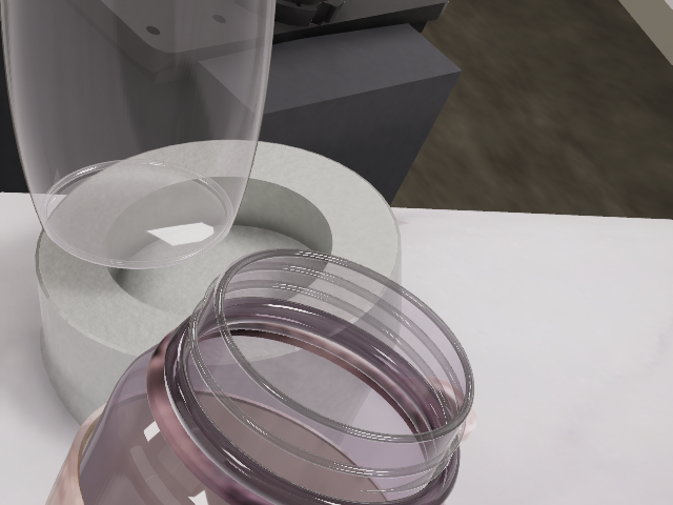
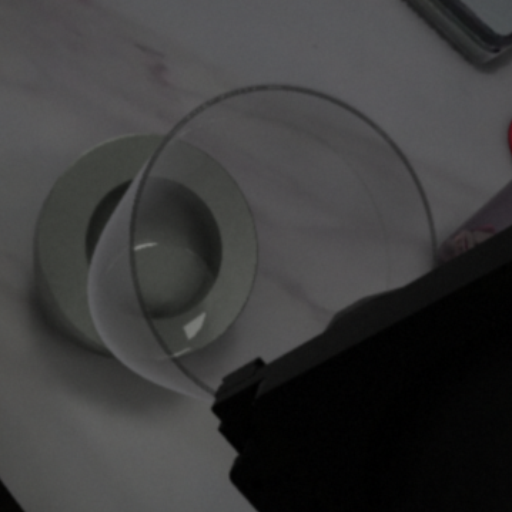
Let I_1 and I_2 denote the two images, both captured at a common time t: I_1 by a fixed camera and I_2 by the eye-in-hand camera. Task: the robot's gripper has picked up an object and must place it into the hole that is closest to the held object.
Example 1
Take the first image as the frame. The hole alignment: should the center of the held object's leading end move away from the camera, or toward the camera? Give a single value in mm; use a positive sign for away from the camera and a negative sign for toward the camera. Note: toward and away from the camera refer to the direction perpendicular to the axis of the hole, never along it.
-7.6
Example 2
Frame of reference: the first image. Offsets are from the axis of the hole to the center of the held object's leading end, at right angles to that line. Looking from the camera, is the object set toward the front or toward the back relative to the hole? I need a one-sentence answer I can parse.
It is set toward the back.
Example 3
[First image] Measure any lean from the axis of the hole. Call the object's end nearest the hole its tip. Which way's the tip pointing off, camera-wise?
Toward the camera.
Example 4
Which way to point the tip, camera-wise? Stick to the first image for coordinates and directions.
Away from the camera.
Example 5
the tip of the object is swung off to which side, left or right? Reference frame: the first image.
left
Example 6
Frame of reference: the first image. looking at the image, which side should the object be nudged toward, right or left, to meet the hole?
right
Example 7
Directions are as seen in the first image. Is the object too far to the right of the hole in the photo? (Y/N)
N
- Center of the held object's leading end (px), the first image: [137, 216]
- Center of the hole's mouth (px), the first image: [218, 244]
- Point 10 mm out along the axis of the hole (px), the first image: [216, 219]
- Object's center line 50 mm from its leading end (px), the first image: [137, 82]
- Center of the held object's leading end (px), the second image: [158, 299]
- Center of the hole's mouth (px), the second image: [156, 248]
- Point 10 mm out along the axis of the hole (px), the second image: [162, 246]
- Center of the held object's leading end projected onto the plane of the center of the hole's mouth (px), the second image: [153, 299]
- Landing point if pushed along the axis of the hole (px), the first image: [138, 235]
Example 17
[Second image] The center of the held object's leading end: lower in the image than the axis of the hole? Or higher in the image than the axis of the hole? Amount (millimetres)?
Lower, 25.6 mm
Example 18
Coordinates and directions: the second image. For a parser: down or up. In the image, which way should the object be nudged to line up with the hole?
up
